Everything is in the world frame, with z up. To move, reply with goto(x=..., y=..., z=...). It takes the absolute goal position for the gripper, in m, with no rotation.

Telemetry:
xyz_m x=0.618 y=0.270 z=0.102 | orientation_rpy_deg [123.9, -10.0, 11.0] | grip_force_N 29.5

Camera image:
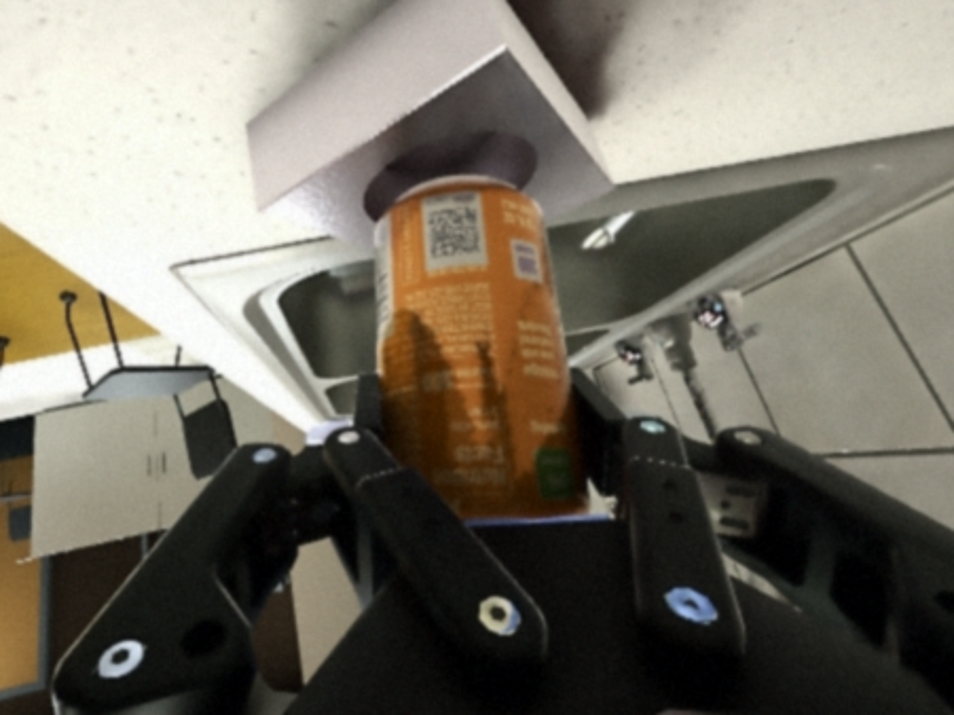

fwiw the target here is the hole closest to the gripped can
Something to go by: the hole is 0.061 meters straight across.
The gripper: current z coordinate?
0.102 m

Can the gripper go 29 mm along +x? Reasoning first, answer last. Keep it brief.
Now at x=0.618 y=0.270 z=0.102
Move by x=0.029 y=0.000 z=0.000
x: 0.618 + 0.029 = 0.647
y: 0.270 + 0.000 = 0.270
z: 0.102 + 0.000 = 0.102
Answer: goto(x=0.647, y=0.270, z=0.102)
